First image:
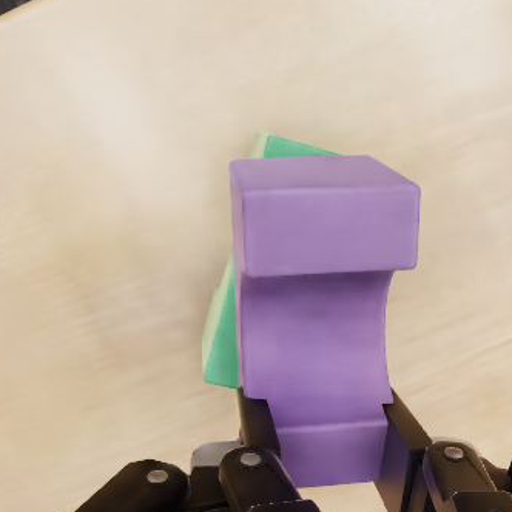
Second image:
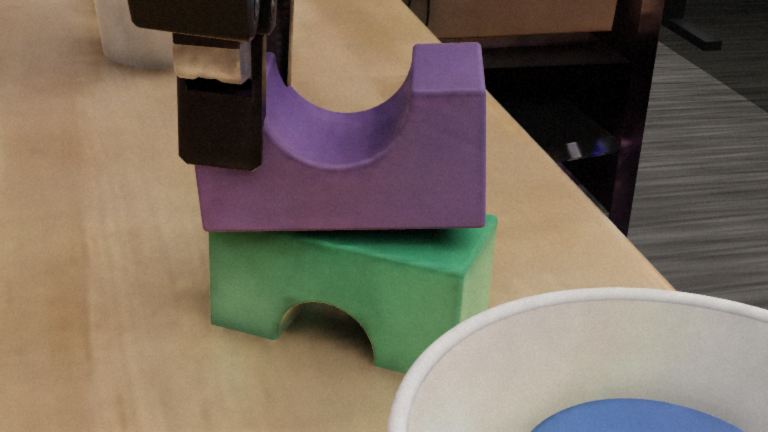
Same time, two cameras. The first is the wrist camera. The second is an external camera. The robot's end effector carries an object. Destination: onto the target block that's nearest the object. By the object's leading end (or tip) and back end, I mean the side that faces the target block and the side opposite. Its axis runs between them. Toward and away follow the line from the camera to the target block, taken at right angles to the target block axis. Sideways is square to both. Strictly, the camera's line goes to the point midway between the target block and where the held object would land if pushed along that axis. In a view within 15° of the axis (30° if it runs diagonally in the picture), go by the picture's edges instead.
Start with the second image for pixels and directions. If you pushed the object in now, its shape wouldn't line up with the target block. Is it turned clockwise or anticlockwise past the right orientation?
It's turned anticlockwise past it.
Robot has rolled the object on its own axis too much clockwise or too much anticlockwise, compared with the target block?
anticlockwise
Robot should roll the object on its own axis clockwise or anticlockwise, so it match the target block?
clockwise
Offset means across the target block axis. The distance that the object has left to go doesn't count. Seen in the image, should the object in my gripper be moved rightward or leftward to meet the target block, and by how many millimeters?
Rightward, 2 mm
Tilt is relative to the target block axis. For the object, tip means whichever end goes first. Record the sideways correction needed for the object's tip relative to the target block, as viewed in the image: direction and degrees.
Left, 5.2°
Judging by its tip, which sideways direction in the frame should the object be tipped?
Left
